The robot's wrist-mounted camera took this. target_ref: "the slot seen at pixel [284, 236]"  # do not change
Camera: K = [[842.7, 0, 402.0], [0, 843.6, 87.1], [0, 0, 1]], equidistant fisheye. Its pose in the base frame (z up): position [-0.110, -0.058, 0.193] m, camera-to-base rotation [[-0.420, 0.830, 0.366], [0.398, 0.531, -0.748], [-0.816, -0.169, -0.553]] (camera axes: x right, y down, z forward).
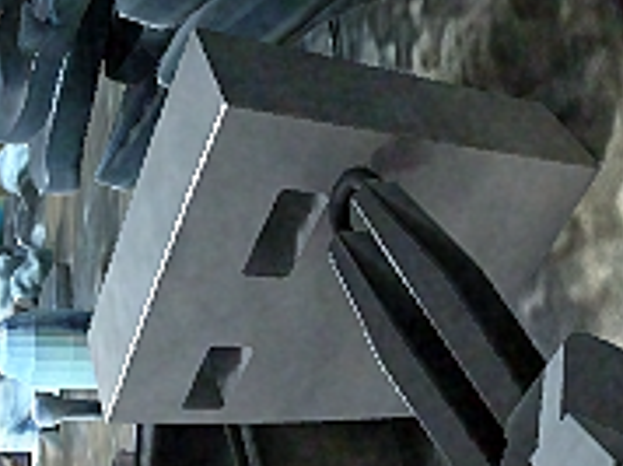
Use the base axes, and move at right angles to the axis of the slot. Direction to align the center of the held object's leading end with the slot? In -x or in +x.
+x
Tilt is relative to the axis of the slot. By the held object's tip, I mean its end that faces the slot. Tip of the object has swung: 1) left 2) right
1
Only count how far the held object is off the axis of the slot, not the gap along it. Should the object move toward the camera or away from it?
away
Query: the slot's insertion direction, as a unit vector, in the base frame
[0.00, -1.00, 0.00]
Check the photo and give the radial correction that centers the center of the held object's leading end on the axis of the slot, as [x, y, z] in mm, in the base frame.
[14.7, 0.0, 4.5]
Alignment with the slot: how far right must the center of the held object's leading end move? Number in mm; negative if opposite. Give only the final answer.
-13
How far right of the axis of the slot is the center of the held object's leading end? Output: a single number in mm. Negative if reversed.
13
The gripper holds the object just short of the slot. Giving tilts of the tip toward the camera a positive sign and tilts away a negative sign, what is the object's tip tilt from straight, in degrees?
+2°
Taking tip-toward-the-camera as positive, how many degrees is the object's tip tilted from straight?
2 degrees
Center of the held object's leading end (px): (338, 182)
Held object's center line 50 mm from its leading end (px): (483, 394)
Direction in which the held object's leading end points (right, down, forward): [-0.46, -0.53, 0.72]
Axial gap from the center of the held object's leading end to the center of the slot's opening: 2 mm
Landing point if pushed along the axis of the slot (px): (335, 176)
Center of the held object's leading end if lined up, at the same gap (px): (287, 241)
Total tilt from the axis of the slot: 4°
